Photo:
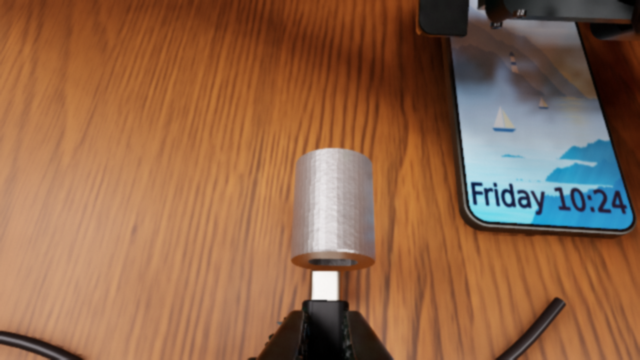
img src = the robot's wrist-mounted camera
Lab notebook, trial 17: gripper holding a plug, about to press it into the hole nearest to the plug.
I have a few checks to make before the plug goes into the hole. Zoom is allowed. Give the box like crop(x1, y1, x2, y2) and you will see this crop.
crop(230, 200, 390, 360)
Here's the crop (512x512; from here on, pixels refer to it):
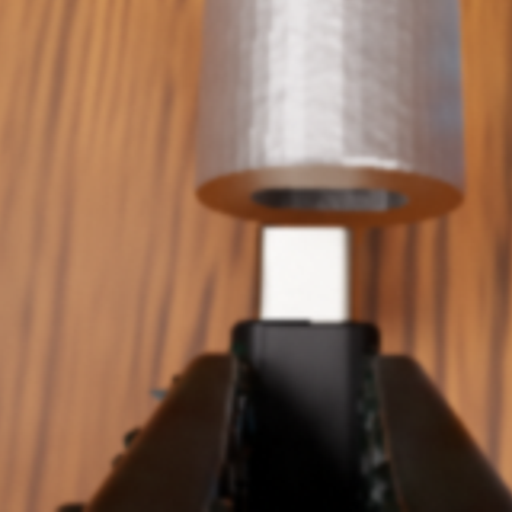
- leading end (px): (306, 229)
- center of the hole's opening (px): (329, 199)
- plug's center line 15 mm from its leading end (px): (304, 425)
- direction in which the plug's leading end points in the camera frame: [0.02, -0.92, 0.40]
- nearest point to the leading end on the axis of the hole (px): (329, 221)
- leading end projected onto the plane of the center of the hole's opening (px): (307, 208)
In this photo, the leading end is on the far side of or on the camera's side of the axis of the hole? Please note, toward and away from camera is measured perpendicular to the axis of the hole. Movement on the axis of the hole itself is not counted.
far side
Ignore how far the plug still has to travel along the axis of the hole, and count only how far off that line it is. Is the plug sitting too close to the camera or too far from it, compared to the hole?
Too far
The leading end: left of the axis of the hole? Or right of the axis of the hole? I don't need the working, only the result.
left
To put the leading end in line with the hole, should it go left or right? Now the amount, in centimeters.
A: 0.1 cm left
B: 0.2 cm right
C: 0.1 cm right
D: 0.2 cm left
B
